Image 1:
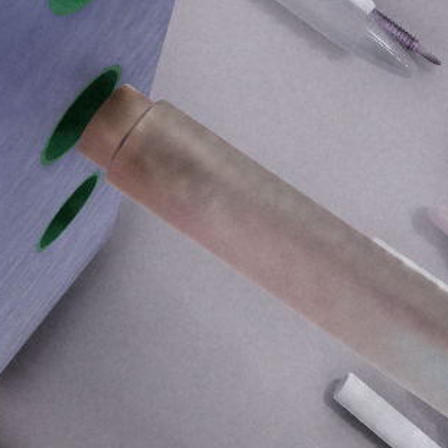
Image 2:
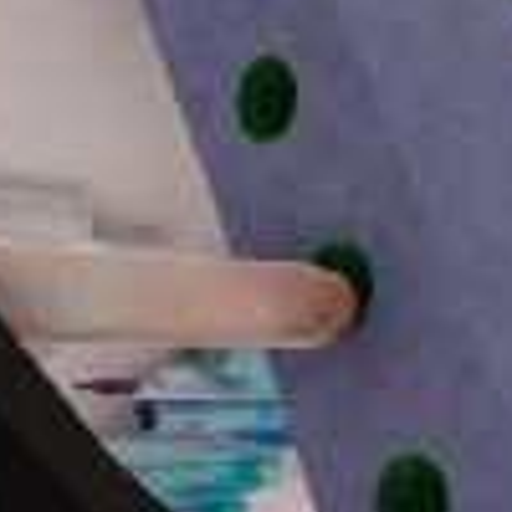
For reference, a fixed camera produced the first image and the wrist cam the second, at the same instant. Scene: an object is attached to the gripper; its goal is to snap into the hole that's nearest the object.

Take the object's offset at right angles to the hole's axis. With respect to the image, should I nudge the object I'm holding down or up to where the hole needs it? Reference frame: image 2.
up
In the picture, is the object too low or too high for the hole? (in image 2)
It's too low in the picture.
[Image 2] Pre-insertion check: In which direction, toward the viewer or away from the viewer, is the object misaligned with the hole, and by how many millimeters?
Toward the viewer, 1.5 mm
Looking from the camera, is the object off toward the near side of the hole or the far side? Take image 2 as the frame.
Near side
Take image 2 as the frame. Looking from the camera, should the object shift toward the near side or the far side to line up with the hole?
Far side
